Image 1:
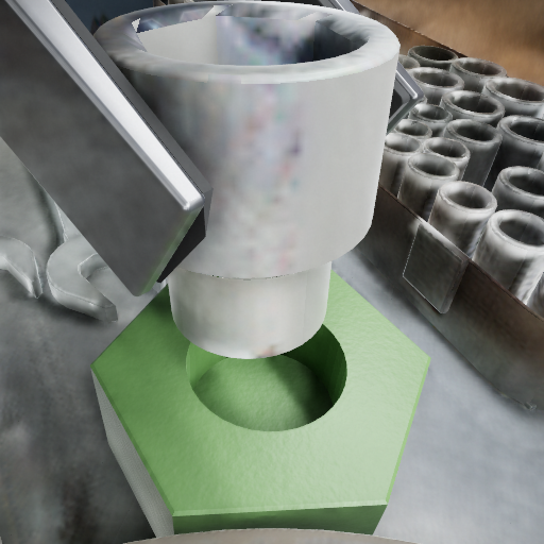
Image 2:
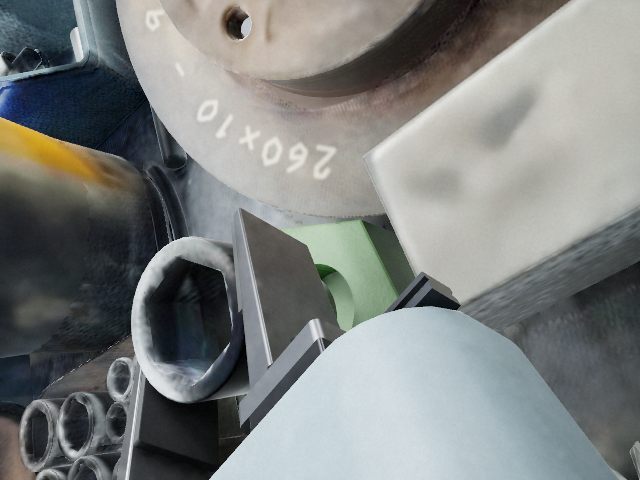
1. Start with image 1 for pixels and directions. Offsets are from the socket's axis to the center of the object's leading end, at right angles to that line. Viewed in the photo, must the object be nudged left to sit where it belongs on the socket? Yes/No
No

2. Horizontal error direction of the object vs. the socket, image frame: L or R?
L

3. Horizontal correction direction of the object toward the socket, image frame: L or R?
R

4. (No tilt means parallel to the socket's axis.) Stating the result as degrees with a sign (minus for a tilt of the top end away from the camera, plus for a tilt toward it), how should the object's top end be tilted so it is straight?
+4°

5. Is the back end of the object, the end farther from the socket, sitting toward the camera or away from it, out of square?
Away from it

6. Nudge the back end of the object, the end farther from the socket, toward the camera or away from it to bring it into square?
Toward the camera

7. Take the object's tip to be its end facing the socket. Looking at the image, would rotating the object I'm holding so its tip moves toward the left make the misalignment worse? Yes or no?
No

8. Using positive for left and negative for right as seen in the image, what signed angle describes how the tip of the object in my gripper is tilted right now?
-4°

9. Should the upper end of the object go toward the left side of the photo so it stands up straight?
No

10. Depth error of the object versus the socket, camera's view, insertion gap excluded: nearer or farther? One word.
farther
